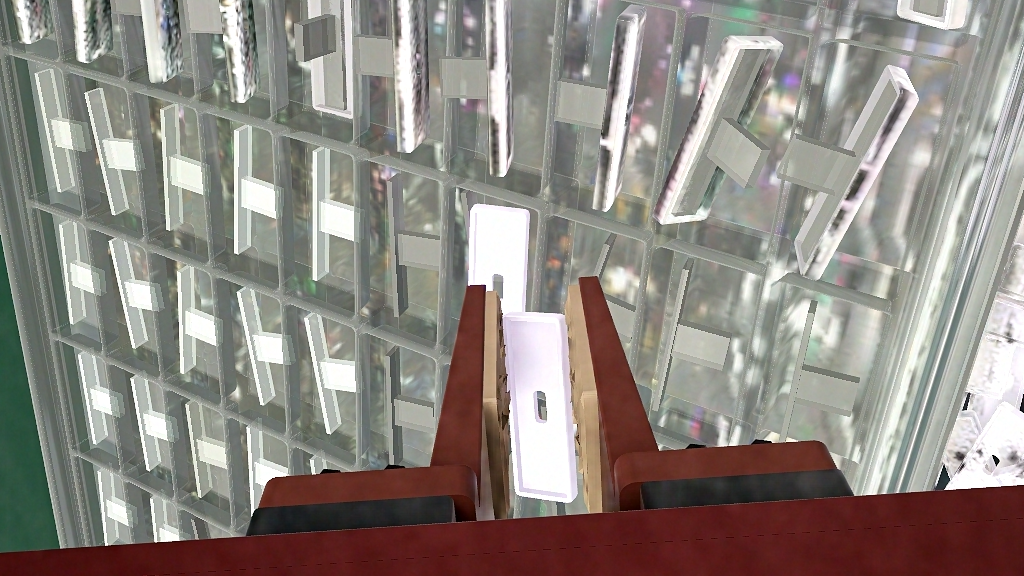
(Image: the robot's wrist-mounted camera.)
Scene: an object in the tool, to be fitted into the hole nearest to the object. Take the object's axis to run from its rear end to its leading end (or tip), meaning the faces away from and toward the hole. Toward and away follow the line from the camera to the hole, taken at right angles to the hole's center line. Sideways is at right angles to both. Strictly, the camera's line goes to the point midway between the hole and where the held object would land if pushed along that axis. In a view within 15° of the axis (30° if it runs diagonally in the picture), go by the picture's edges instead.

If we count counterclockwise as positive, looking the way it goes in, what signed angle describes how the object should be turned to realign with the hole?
-14°
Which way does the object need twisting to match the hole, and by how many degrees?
Clockwise, 14°
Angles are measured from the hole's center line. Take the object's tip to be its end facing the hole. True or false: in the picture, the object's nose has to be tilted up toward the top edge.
True
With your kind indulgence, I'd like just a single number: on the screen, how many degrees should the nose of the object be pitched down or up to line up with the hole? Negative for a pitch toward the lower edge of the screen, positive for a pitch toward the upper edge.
+3°
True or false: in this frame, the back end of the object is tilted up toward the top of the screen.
True
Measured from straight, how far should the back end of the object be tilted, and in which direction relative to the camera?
10°, away from the camera
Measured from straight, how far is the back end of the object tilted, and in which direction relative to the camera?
10°, toward the camera
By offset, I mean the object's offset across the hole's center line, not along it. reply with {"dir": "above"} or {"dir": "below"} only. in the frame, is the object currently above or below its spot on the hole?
{"dir": "below"}
